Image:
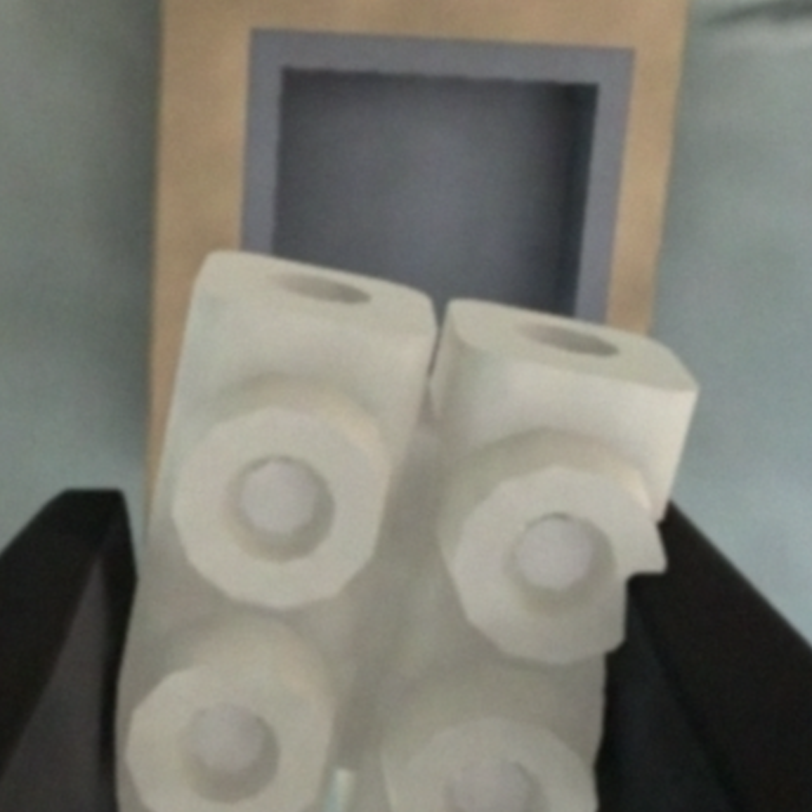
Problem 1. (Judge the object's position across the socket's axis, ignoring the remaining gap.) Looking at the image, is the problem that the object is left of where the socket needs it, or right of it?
It's left of it.
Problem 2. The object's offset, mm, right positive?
-7.4 mm
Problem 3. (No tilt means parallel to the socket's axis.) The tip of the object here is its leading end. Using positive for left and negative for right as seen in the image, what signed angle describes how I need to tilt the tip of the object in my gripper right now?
3°
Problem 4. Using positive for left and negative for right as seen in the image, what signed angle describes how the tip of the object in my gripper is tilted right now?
-3°
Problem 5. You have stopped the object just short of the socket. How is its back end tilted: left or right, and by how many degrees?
Left, 3°
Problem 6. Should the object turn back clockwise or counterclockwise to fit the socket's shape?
counterclockwise
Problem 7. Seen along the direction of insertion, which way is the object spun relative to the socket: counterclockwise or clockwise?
It's spun clockwise.
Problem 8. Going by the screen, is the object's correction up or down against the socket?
The correction is up on the screen.
